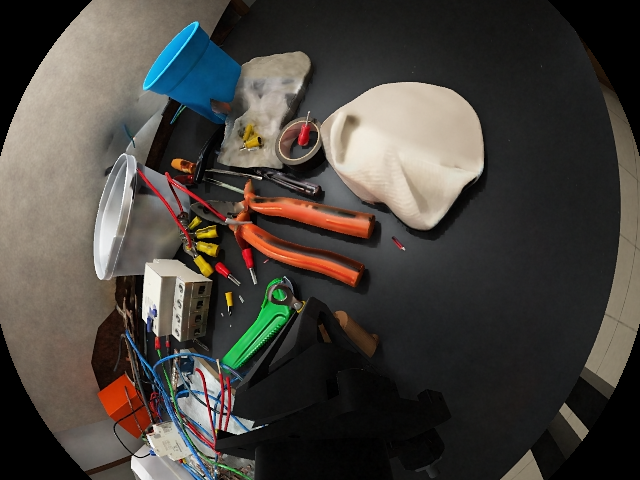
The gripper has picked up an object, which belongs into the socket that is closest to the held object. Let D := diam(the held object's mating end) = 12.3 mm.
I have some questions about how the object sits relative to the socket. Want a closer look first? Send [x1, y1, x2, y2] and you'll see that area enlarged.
[260, 260, 360, 360]
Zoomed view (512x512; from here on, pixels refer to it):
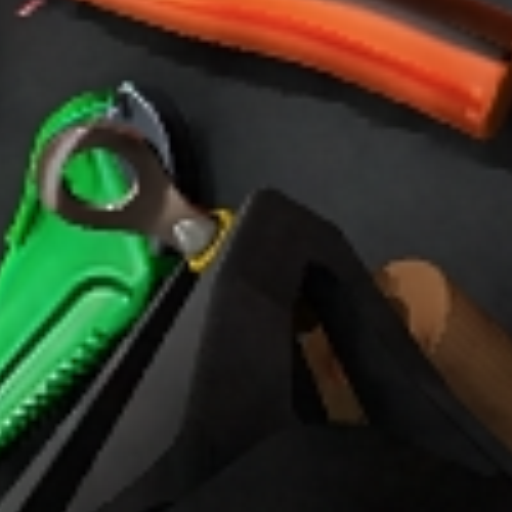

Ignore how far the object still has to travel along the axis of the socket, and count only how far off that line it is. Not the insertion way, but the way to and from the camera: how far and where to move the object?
2.8 mm closer to the camera

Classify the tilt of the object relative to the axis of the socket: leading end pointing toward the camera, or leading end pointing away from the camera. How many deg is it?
Away, 1°

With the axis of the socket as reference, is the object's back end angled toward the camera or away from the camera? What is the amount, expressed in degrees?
Toward, 1°

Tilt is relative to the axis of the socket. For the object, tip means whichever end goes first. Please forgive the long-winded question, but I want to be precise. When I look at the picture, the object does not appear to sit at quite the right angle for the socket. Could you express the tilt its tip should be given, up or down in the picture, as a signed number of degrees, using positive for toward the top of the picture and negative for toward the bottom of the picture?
-10°

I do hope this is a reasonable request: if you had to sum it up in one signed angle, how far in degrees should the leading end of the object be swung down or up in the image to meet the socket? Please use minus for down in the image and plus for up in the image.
-10°

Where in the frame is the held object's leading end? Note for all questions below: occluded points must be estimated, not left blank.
(314, 297)

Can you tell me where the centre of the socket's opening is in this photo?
(366, 340)

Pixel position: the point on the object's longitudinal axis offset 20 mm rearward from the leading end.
(200, 235)

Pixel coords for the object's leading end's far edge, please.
(298, 284)

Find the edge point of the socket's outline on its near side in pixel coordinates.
(389, 359)

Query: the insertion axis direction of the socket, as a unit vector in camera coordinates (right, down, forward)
[0.67, 0.70, 0.26]

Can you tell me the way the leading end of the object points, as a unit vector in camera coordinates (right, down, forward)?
[0.76, 0.56, 0.32]

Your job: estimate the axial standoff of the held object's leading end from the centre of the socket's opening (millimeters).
9.4 mm

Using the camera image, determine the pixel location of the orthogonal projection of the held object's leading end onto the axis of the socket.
(322, 303)

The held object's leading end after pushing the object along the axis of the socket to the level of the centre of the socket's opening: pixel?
(358, 333)

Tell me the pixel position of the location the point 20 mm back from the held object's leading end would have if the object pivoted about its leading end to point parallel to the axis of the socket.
(215, 212)
